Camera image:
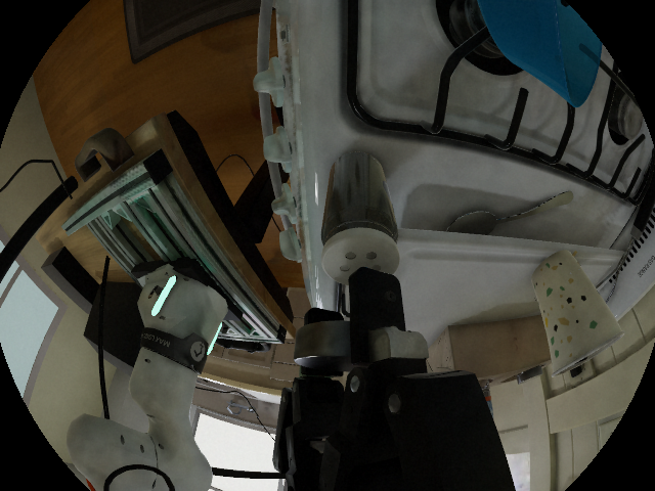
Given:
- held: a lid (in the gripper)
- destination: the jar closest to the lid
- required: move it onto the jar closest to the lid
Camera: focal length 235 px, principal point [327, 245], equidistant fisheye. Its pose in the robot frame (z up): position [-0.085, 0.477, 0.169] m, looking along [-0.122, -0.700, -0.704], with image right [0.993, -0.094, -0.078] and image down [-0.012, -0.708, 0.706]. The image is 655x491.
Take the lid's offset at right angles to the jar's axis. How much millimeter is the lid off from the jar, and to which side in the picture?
7 mm to the left

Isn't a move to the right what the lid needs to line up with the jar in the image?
Yes

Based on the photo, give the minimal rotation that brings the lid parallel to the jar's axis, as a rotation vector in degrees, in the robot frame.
[-7, 0, 0]
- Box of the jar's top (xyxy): [321, 236, 400, 287]

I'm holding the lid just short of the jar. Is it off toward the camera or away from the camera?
It's off away from the camera.

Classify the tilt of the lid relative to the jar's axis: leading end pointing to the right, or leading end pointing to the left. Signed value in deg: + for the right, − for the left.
0

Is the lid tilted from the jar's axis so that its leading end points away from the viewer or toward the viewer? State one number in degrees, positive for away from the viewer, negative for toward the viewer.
-7
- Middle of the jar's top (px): [360, 265]
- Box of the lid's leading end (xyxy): [296, 319, 392, 347]
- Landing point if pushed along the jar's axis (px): [346, 280]
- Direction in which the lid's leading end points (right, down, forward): [0.06, -0.78, 0.62]
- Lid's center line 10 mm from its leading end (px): [343, 357]

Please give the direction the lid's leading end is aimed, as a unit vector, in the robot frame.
[-0.01, 0.12, -0.99]

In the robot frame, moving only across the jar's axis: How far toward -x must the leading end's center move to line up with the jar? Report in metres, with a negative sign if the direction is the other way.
-0.007
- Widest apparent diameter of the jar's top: 79 px
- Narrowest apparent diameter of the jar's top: 51 px
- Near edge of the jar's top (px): [361, 235]
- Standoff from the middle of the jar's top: 0.032 m
